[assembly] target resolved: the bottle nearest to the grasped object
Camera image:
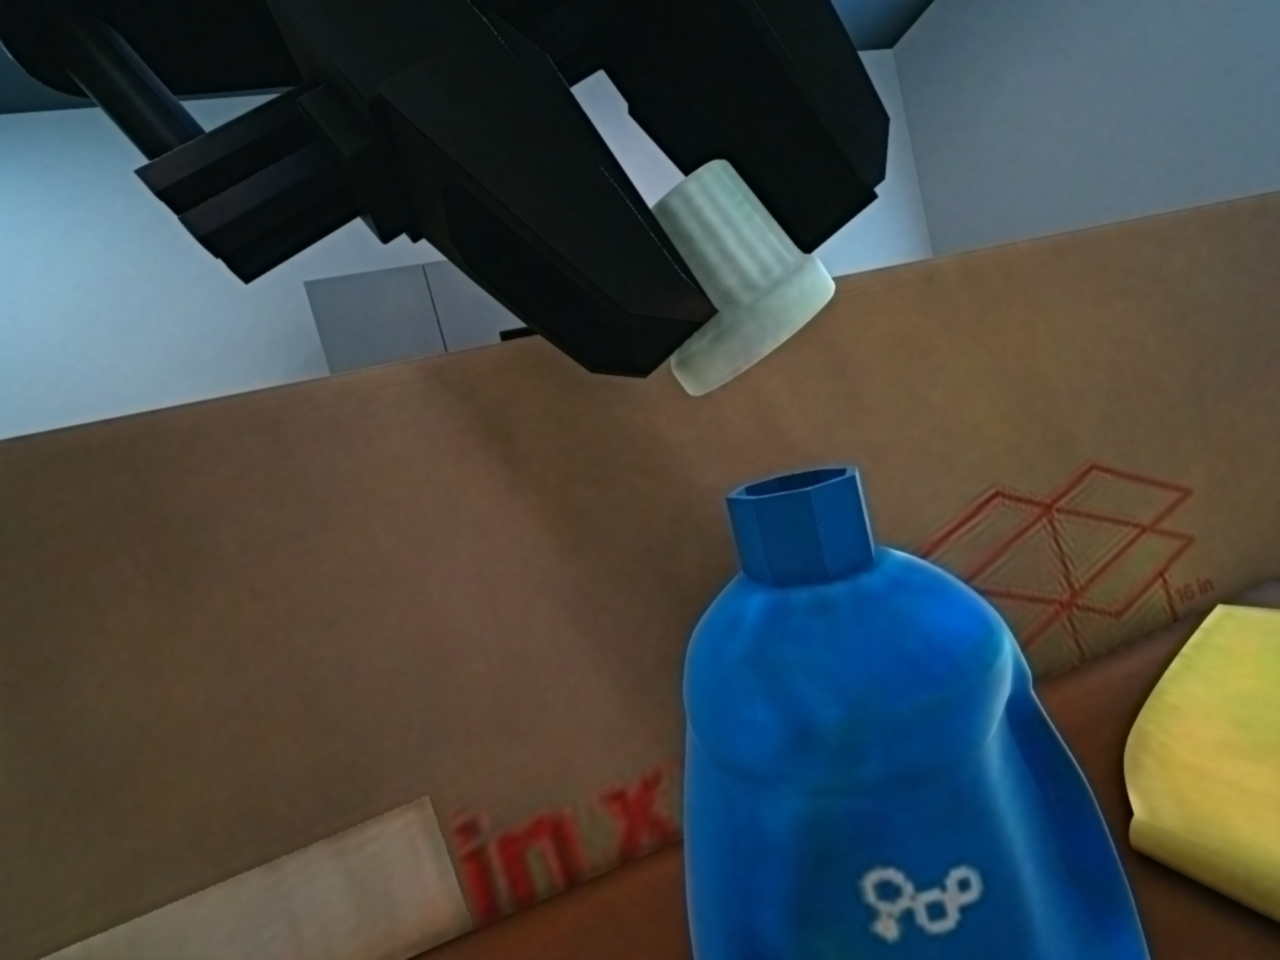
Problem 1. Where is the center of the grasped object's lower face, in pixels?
[760, 345]

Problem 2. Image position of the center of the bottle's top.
[790, 481]

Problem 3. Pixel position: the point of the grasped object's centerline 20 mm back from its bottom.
[680, 234]

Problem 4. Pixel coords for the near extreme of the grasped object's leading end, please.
[771, 353]

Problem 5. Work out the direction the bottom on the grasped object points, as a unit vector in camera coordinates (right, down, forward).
[0.62, 0.76, 0.19]

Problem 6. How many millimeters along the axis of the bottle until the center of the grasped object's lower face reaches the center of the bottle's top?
21.5 mm

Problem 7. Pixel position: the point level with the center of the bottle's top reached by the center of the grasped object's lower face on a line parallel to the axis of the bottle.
[791, 481]

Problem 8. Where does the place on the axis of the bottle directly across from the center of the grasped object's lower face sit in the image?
[759, 346]

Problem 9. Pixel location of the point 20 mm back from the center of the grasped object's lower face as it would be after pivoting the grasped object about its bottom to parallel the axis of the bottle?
[730, 214]

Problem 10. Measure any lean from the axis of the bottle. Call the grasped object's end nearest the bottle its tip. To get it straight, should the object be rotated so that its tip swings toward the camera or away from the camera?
Toward the camera

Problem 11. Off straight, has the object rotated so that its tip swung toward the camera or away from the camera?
Away from the camera

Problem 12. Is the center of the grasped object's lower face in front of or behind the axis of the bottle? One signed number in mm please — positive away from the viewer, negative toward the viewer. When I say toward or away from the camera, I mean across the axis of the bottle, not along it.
0.1
